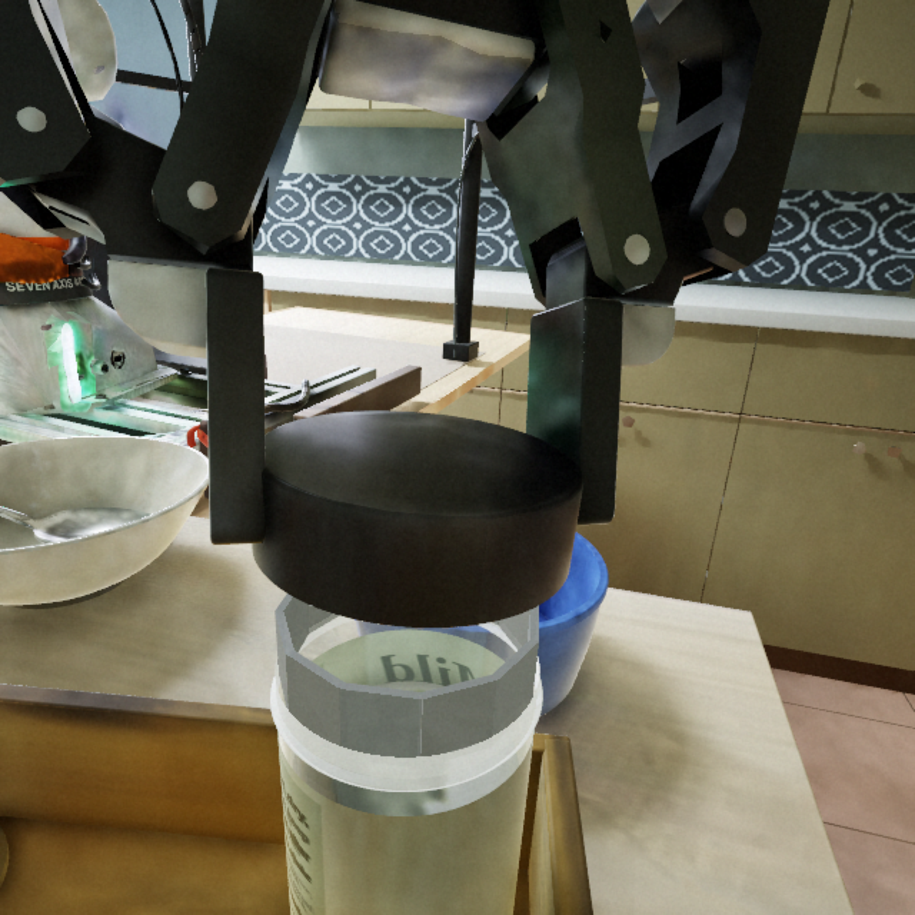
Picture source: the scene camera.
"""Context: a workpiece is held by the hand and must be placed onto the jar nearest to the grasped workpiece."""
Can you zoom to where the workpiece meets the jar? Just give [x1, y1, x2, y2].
[230, 350, 680, 800]
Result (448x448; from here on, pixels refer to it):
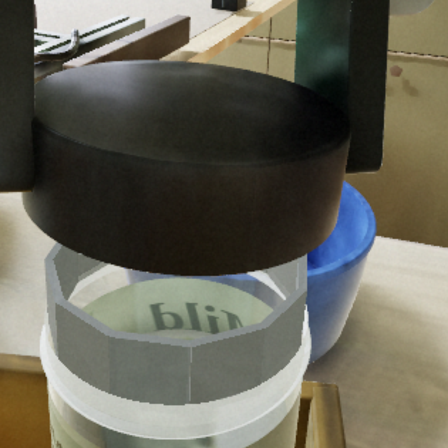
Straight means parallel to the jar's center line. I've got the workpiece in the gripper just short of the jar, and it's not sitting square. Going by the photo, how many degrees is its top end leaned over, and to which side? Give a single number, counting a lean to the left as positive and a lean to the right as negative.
-3.0°
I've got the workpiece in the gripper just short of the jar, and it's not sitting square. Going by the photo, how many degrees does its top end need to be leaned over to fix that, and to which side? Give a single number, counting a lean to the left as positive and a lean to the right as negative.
3.0°
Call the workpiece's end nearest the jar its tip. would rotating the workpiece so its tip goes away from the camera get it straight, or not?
yes
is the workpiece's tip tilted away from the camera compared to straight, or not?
no
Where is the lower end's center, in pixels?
[183, 188]
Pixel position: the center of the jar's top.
[179, 254]
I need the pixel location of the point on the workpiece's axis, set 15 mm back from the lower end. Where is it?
[190, 104]
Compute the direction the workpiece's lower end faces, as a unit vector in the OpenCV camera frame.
[-0.10, 0.94, 0.31]
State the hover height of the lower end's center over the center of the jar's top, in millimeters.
12.6 mm
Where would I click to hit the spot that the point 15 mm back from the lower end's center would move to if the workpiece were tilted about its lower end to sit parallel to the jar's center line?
[185, 104]
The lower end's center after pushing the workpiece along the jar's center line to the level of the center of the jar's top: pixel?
[181, 253]
